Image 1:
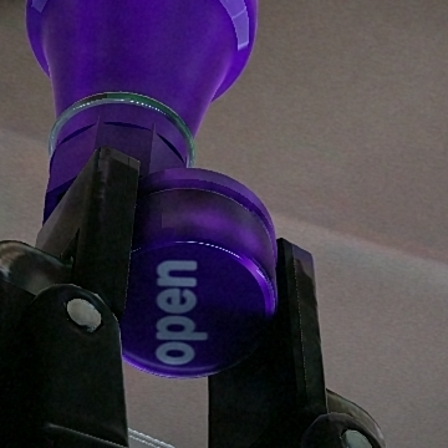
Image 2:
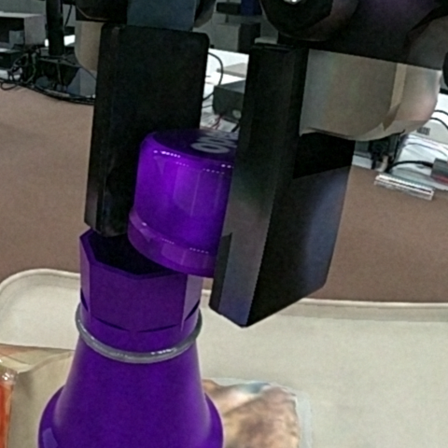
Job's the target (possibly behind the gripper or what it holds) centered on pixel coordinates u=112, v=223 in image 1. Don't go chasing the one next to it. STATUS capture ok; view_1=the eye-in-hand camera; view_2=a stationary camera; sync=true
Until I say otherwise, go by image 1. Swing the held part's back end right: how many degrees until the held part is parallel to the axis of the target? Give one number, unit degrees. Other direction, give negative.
-1
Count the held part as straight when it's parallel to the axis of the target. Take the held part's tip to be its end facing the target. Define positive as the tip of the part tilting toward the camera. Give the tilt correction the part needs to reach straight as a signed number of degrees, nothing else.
9
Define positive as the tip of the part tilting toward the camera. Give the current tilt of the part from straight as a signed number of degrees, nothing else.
-9
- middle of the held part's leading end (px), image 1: [186, 243]
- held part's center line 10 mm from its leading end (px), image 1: [185, 281]
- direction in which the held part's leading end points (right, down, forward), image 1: [-0.04, -0.46, 0.89]
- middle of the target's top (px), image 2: [143, 242]
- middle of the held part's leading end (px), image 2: [209, 240]
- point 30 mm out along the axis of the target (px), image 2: [149, 84]
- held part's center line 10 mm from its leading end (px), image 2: [219, 186]
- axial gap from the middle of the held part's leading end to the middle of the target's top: 3.7 mm
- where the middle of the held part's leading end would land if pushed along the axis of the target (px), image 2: [207, 257]
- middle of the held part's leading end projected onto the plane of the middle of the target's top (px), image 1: [187, 228]
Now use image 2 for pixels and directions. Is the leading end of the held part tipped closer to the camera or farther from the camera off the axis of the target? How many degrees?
8° closer
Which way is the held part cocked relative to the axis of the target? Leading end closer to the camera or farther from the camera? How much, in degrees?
8° closer
